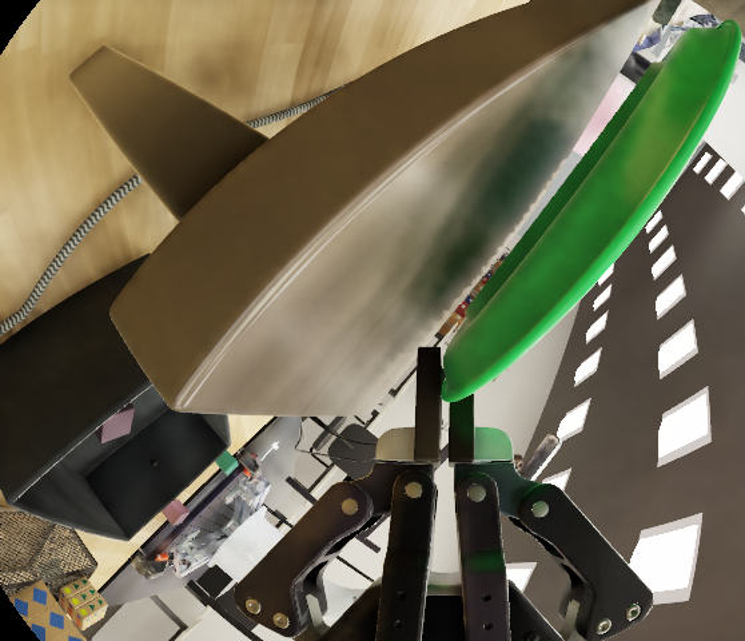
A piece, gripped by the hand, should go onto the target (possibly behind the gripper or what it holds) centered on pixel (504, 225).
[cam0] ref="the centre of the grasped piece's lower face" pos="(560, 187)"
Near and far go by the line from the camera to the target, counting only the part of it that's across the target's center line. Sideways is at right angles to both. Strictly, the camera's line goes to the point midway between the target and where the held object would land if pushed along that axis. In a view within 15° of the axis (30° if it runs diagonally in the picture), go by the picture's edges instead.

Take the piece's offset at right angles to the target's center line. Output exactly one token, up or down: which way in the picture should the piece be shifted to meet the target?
down
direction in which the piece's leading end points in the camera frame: [-0.78, -0.62, 0.07]
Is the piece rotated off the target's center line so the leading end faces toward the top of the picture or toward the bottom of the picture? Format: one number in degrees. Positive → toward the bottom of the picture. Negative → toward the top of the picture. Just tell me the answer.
-1
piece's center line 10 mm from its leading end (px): (580, 203)
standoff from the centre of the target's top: 10.0 mm
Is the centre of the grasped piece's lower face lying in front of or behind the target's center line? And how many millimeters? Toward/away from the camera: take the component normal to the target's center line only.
Can't tell exactly from this view: probably between 21.0 mm in front and 1.0 mm in front. I'd look again from closer, or from another side.
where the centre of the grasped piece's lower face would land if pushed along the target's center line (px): (538, 171)
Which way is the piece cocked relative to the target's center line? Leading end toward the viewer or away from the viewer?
toward
